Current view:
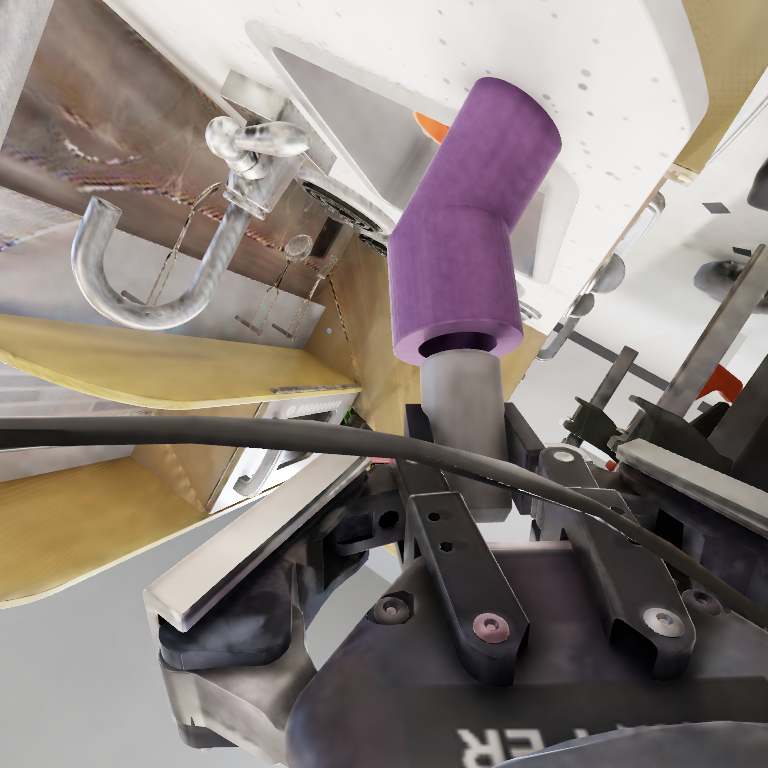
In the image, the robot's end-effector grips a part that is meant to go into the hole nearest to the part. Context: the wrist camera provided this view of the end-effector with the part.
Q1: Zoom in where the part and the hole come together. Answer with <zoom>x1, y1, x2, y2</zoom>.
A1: <zoom>260, 220, 580, 540</zoom>
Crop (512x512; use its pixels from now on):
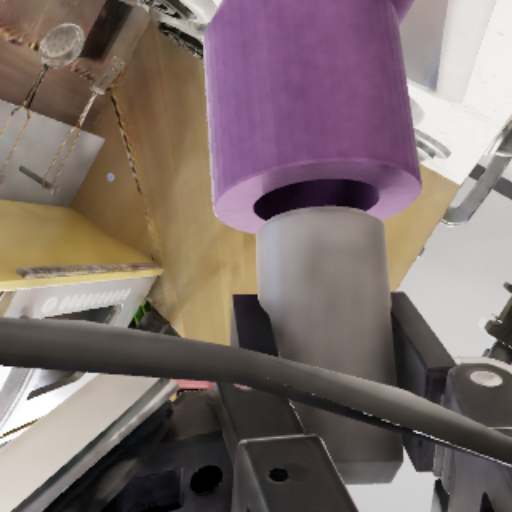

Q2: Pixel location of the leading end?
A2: [319, 224]

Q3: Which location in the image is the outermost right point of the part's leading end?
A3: [382, 219]

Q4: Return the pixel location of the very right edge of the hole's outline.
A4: [380, 196]

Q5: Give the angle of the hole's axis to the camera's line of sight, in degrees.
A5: 69

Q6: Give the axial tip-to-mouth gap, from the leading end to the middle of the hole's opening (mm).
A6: 6.7

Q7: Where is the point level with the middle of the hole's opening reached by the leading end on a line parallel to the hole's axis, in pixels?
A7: [316, 195]

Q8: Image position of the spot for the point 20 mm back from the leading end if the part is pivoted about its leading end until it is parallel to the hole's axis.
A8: [328, 313]

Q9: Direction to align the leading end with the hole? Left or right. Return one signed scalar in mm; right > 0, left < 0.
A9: -0.2

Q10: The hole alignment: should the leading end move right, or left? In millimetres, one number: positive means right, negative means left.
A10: -0.2

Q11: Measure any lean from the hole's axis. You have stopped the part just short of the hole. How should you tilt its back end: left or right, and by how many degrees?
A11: Right, 2°

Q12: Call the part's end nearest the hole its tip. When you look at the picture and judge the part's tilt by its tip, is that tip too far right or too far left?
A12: The tip is too far right.

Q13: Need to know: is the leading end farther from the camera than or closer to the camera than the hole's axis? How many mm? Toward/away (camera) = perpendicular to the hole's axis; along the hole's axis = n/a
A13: 5.2 mm closer

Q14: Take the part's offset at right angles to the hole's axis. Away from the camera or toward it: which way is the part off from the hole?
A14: toward
